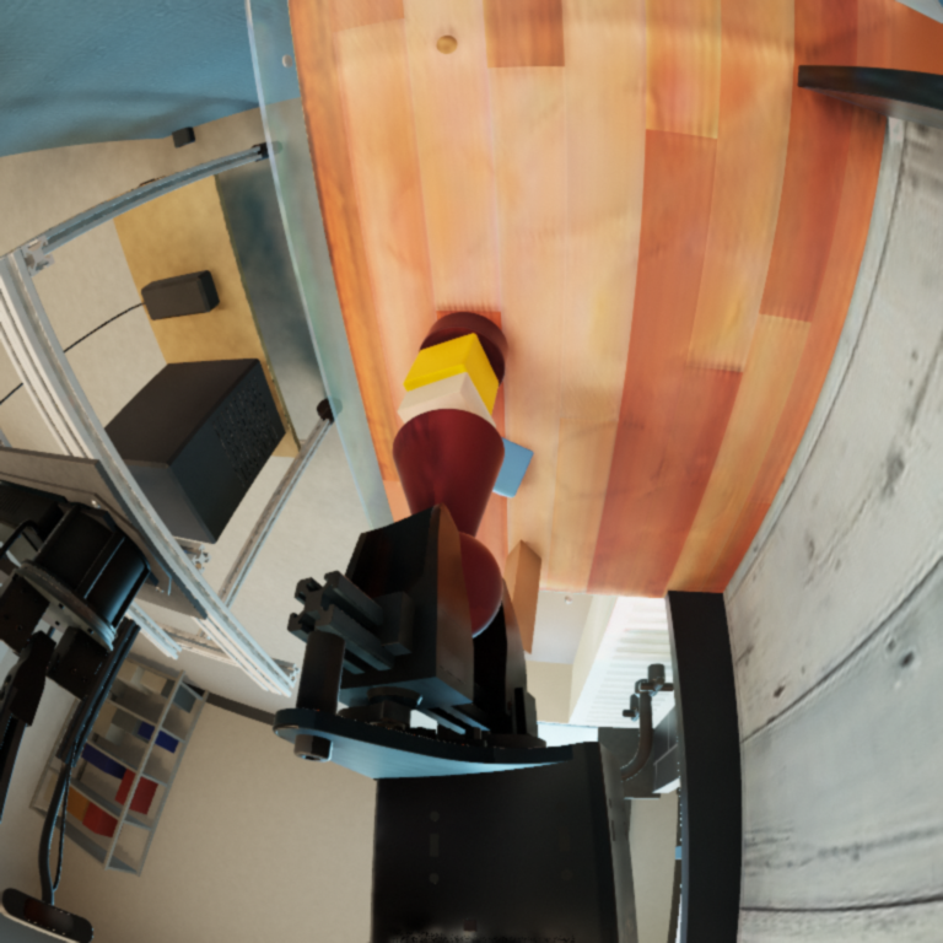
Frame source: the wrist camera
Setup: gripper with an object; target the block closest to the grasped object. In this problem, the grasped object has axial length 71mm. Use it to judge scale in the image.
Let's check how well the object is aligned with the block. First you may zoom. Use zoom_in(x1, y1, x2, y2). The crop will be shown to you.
zoom_in(380, 320, 620, 560)
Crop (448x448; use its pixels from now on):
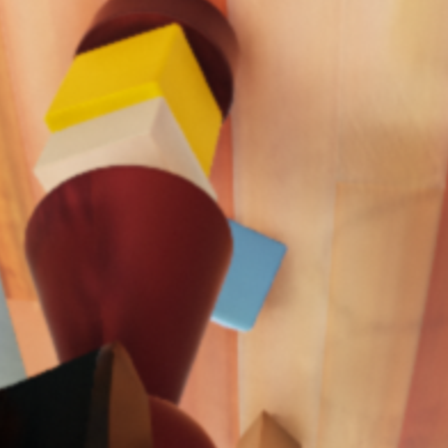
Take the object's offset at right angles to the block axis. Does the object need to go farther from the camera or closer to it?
Farther from the camera, by 6.9 mm.
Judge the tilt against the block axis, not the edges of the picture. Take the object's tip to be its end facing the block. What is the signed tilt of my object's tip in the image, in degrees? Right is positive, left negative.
-11°
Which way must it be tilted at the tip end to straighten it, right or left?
right
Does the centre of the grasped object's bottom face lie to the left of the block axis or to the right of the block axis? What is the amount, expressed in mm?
right, 4.0 mm
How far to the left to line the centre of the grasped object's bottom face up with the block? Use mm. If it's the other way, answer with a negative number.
4.0
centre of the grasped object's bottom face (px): (128, 245)
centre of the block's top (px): (120, 204)
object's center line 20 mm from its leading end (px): (126, 323)
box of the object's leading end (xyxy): [25, 161, 232, 317]
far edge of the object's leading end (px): (105, 314)
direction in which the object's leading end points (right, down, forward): [-0.02, -0.70, 0.71]
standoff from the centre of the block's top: 18.3 mm
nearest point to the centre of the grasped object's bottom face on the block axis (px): (100, 263)
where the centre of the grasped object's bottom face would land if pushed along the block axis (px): (147, 186)
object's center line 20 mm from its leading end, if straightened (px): (104, 320)
